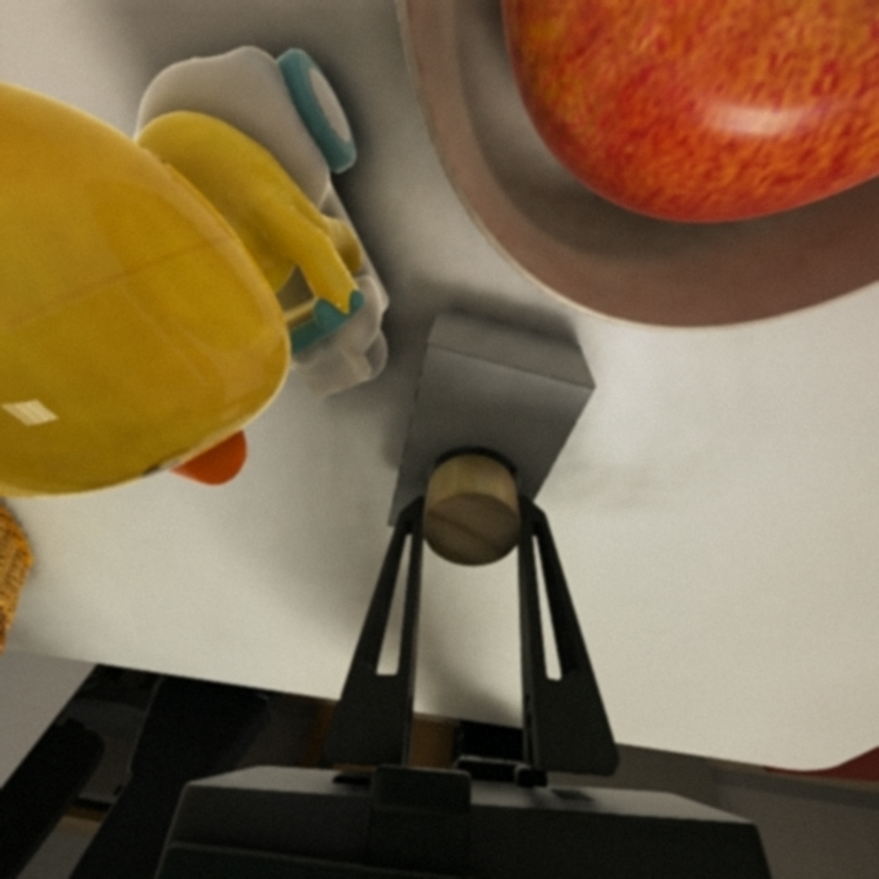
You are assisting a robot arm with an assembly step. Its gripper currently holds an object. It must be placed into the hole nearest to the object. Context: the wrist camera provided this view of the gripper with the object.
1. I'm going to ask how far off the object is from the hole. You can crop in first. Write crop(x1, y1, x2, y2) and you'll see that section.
crop(380, 380, 550, 550)
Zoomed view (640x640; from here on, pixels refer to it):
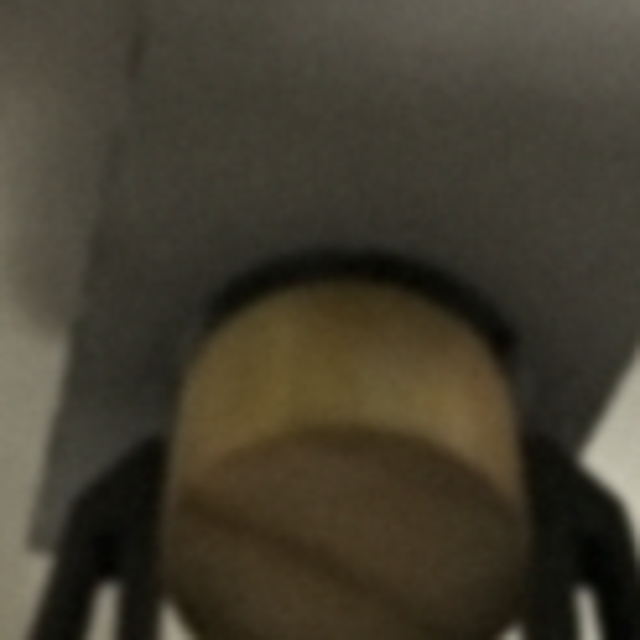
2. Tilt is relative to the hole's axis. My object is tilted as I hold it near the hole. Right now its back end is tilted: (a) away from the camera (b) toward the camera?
b
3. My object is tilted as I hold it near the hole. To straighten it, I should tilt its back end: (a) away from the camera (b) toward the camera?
a
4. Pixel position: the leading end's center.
[344, 418]
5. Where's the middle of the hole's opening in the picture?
[352, 385]
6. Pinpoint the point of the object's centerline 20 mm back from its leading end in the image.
[344, 562]
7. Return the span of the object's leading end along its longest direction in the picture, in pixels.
326 px
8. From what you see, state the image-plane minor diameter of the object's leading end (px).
260 px
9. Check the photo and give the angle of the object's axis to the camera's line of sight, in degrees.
37°
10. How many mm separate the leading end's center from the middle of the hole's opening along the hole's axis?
5 mm
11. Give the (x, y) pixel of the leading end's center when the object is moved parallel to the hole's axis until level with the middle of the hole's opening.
[347, 383]
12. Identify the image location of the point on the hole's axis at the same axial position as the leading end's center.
[349, 420]
